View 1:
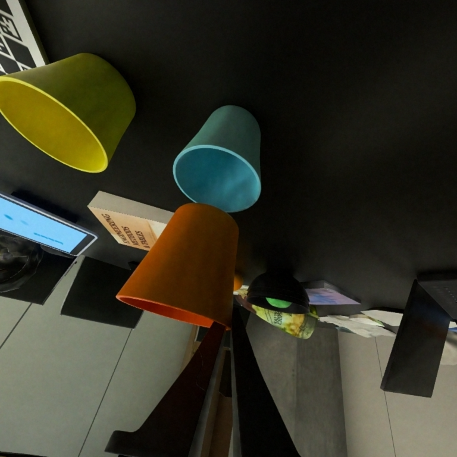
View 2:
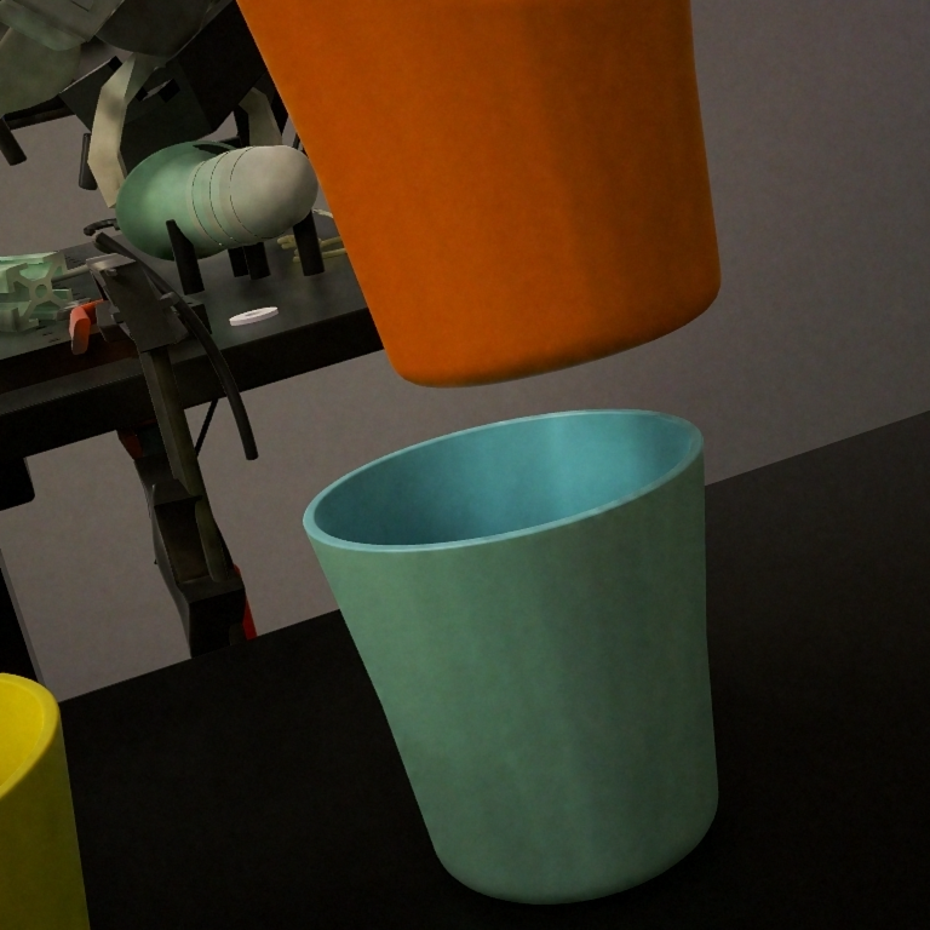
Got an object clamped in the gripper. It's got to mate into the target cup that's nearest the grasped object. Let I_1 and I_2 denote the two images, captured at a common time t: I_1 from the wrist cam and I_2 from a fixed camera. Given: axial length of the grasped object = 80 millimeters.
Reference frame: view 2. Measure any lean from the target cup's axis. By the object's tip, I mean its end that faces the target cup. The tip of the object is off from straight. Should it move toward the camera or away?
away
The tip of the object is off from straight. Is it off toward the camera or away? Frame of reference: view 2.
toward
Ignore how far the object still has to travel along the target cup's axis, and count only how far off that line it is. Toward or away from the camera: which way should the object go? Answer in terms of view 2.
Away from the camera
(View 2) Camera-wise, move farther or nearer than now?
Farther
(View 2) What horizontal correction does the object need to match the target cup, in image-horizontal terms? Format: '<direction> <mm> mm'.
left 16 mm
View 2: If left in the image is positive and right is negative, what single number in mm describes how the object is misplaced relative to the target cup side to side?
-16 mm
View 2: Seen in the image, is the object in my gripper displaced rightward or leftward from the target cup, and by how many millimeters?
Rightward, 16 mm
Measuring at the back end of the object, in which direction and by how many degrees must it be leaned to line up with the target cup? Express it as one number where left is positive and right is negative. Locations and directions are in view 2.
-3°
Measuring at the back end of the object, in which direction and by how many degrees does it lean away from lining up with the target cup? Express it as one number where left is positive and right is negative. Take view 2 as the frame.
+3°
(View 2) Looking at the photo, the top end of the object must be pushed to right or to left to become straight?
right
